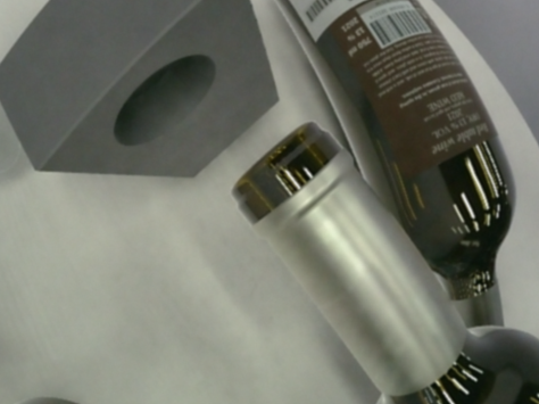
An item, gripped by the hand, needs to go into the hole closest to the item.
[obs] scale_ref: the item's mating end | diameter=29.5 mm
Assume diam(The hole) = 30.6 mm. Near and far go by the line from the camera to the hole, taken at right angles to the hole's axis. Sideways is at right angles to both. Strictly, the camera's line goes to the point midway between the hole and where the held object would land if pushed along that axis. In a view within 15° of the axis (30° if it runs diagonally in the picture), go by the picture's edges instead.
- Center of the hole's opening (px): [167, 103]
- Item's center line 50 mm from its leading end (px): [389, 309]
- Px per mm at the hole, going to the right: 4.1
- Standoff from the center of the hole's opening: 2.5 cm
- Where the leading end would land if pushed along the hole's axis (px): [205, 83]
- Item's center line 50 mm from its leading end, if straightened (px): [391, 309]
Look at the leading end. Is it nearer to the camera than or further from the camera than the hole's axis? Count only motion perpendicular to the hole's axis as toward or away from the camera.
Further
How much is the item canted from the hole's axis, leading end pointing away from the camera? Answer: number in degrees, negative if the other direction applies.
-1.0
